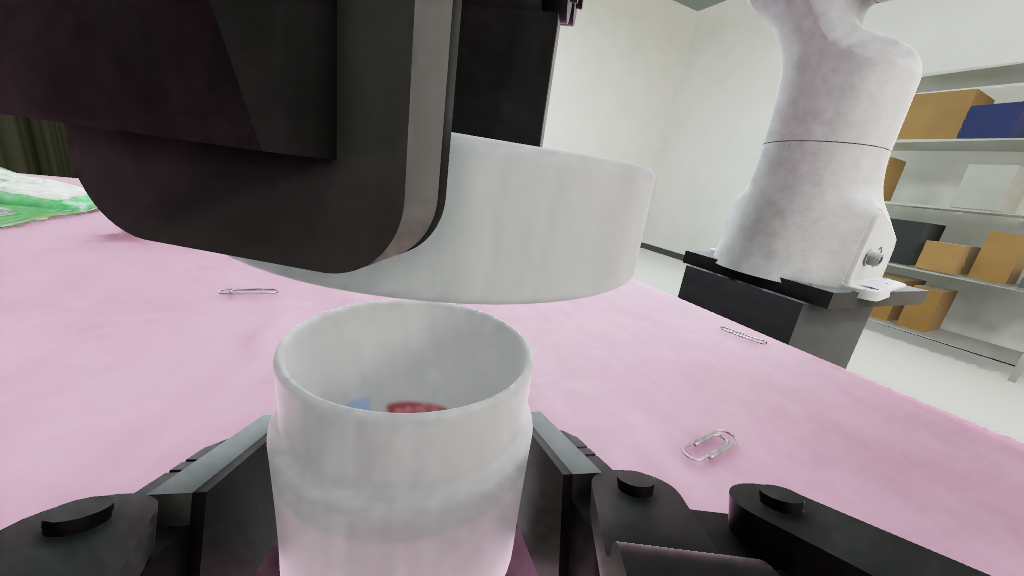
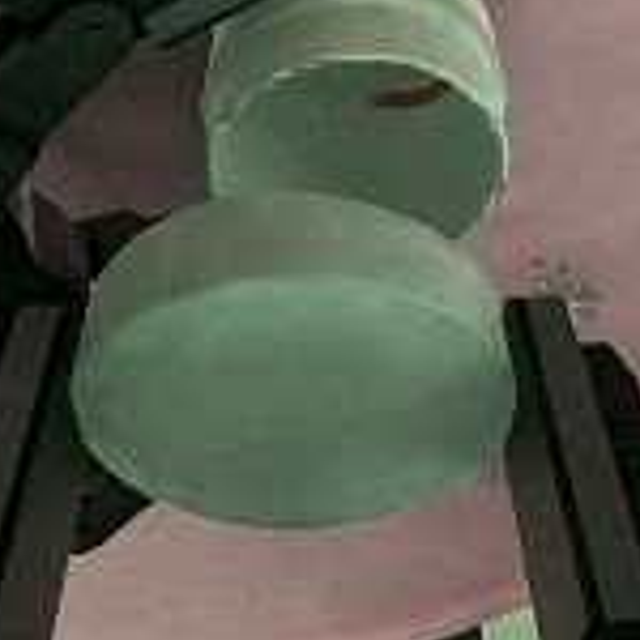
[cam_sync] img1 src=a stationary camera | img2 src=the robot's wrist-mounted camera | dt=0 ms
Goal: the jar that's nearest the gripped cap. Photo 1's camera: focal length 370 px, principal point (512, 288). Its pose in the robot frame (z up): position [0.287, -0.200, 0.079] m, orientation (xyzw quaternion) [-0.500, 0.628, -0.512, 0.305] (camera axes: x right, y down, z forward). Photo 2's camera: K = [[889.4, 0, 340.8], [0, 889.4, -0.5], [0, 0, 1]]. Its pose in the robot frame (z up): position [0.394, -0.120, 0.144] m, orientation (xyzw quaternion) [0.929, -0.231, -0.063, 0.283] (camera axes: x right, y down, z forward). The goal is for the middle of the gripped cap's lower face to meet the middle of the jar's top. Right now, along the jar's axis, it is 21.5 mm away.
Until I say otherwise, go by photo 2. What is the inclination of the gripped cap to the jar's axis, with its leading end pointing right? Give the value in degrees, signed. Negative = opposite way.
0

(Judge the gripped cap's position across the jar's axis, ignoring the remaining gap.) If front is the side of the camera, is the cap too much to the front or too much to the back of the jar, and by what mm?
Too much to the back, 7.3 mm.

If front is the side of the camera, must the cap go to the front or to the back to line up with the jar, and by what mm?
To the front, 7.3 mm.

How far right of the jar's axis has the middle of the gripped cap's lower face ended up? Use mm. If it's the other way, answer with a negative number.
-8.5

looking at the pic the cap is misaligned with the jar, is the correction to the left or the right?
to the right
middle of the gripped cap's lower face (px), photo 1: (442, 240)
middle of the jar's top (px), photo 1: (413, 340)
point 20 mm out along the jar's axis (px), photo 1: (419, 235)
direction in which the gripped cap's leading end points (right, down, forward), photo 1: [-0.14, 0.95, 0.28]
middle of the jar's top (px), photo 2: (354, 174)
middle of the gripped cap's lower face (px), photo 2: (294, 328)
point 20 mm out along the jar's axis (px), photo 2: (358, 283)
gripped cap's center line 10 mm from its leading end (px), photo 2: (293, 397)
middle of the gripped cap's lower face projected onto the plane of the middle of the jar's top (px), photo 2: (298, 208)
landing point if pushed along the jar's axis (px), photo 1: (433, 369)

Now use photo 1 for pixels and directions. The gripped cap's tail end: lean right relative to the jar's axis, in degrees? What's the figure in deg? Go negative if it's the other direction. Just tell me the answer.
1
